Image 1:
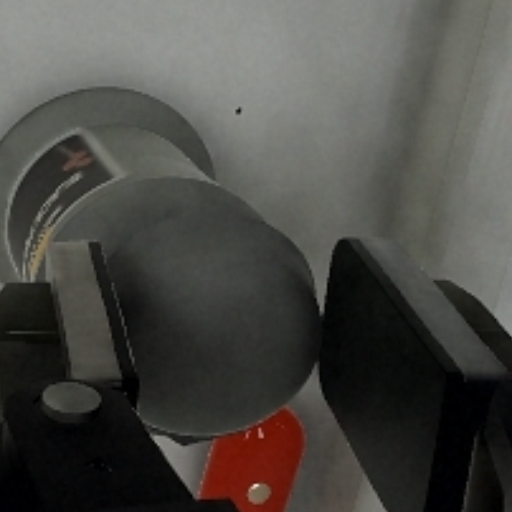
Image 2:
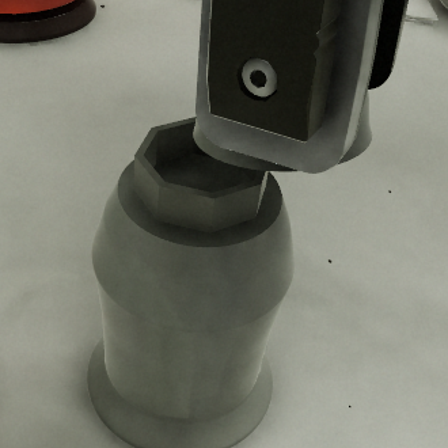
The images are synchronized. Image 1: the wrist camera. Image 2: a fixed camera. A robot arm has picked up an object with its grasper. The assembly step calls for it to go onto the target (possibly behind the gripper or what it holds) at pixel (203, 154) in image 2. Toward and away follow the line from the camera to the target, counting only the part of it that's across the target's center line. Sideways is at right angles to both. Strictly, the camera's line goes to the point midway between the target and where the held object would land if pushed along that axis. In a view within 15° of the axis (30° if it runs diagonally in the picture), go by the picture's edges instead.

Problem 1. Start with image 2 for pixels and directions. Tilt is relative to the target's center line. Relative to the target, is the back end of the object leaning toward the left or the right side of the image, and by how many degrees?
Toward the left side, 8 degrees
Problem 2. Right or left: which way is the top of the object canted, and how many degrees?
Left, 8 degrees
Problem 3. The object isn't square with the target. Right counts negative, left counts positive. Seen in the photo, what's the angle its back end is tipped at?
8°
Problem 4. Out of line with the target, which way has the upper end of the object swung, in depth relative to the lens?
Away from the lens
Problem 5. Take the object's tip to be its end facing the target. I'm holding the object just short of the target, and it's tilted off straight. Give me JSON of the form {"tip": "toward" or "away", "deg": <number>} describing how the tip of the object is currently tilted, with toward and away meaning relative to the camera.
{"tip": "toward", "deg": 9}
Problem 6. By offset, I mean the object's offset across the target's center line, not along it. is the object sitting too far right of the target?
yes
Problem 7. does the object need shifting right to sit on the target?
no
